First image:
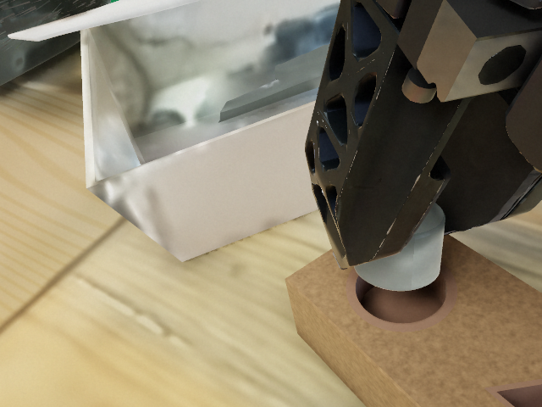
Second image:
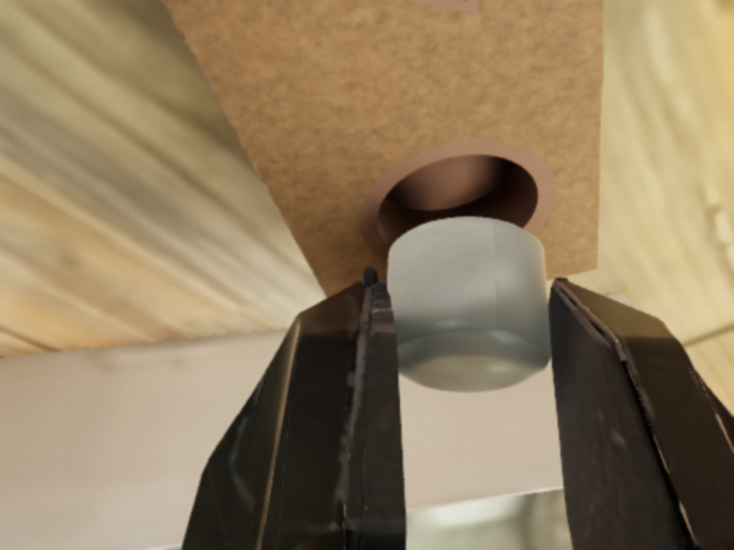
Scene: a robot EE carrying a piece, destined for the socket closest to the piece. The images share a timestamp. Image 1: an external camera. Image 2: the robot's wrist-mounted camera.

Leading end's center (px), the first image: [395, 265]
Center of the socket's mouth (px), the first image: [400, 286]
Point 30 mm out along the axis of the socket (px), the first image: [397, 200]
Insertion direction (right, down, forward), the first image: [0.17, 0.76, 0.63]
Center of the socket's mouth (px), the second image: [457, 212]
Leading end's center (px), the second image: [465, 255]
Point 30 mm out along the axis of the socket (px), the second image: [503, 399]
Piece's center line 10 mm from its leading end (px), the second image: [466, 319]
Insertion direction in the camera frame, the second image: [-0.11, -0.81, 0.58]
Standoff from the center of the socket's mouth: 6.5 mm
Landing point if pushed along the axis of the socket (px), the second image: [456, 220]
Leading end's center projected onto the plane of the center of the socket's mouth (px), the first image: [396, 282]
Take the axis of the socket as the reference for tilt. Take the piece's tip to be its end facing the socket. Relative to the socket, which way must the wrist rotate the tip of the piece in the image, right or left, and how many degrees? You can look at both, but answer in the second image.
Left, 11 degrees
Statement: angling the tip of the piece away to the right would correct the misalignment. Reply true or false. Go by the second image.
false
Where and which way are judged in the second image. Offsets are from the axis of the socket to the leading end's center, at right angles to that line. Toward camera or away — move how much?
1.7 mm toward the camera.
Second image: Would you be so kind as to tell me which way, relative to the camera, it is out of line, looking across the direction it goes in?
Away from the camera
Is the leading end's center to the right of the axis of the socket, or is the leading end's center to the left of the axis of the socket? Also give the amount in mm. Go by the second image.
0.4 mm left
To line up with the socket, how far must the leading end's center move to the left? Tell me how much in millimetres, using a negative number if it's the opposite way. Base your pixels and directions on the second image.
-0.4
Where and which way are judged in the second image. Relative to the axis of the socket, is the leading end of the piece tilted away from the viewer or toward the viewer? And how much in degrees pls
6° toward
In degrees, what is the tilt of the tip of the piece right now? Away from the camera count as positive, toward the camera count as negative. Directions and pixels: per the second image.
-6°
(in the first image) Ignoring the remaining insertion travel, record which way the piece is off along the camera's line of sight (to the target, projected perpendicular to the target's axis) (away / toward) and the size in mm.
Away, 1.5 mm
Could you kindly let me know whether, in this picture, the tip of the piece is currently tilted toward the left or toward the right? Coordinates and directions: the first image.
The tip is tilted toward the left.
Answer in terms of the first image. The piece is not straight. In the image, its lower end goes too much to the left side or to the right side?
left
